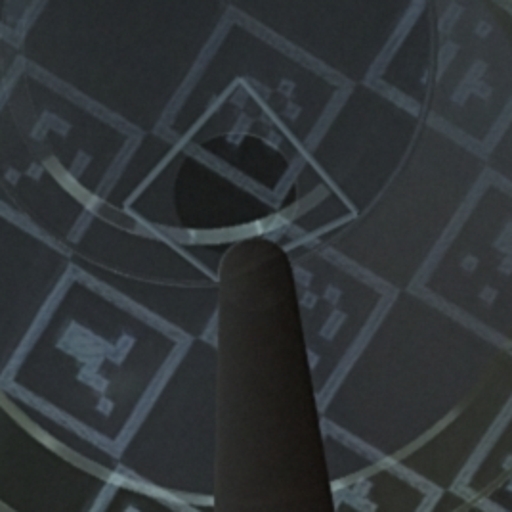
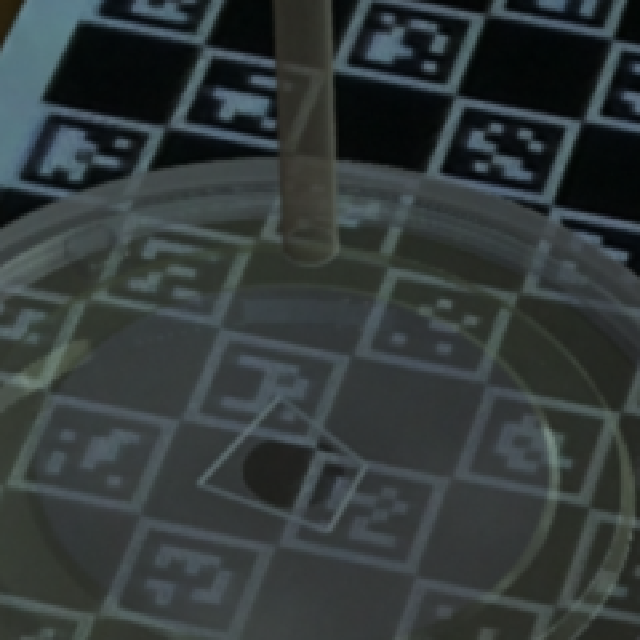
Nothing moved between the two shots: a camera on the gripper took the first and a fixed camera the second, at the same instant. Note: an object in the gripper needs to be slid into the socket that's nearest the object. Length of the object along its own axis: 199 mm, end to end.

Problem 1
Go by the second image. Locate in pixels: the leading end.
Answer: x=310, y=246

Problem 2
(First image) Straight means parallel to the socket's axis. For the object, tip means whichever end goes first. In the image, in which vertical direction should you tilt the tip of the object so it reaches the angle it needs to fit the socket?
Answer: Up

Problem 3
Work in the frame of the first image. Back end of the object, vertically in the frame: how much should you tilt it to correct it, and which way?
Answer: 4°, down

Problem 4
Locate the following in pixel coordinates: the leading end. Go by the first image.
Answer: x=255, y=274

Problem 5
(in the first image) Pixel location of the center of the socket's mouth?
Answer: x=247, y=184

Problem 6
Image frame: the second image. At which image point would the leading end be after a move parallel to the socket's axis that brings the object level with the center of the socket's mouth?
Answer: x=298, y=458

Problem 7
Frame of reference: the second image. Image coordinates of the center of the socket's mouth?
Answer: x=281, y=461

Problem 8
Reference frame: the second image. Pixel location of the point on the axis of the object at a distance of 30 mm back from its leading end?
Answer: x=303, y=36

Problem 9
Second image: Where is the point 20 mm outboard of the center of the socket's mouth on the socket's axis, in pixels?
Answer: x=288, y=330

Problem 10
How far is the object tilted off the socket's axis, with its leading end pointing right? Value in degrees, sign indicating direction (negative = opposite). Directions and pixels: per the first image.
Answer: 1

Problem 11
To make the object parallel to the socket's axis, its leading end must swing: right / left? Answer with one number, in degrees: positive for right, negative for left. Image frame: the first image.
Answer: -1

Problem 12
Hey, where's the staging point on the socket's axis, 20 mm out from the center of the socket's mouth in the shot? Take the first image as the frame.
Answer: x=252, y=224

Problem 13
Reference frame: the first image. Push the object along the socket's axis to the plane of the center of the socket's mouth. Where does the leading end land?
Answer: x=248, y=205

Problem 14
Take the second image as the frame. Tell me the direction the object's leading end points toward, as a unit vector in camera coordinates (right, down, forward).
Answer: [0.04, 0.68, 0.73]
